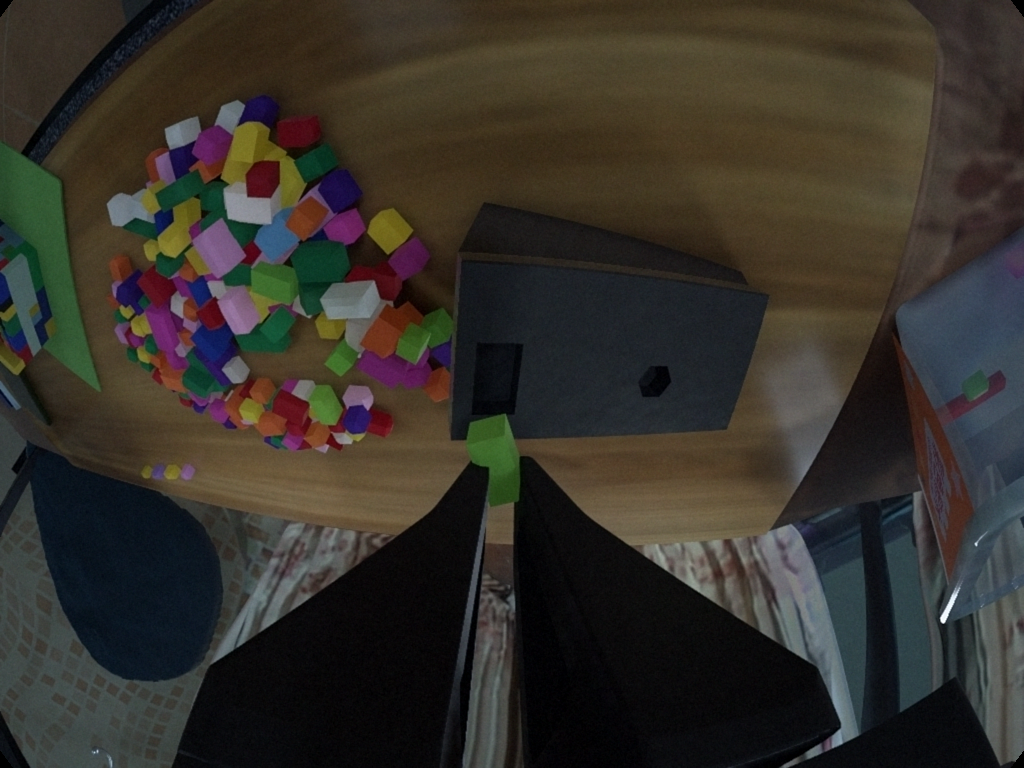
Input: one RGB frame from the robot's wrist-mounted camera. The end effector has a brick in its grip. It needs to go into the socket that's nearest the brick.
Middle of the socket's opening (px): (496, 380)
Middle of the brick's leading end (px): (498, 449)
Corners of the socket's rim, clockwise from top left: (476, 342), (523, 343), (514, 414), (471, 415)
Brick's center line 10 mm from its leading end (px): (497, 474)
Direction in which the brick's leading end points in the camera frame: [0.01, -0.38, 0.93]
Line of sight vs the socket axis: 28°
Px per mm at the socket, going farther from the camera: 3.7
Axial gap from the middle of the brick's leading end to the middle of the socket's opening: 13.5 mm
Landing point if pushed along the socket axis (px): (489, 417)
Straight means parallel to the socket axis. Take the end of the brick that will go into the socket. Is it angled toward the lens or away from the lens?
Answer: Away from the lens
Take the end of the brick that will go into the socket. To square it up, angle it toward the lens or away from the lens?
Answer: Toward the lens
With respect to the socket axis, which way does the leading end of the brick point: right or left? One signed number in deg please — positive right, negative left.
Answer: 10
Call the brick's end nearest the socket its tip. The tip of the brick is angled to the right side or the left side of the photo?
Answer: It is angled to the right side.
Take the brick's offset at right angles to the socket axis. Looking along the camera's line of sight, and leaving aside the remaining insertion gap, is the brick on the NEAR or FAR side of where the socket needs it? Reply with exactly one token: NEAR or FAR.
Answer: FAR
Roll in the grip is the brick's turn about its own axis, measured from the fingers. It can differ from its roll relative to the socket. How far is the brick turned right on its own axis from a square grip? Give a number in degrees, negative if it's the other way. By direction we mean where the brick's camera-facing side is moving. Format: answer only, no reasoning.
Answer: -21
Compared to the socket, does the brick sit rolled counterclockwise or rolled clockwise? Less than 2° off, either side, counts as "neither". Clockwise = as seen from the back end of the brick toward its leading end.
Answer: Counterclockwise
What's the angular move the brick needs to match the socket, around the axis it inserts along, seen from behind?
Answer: 22 degrees clockwise
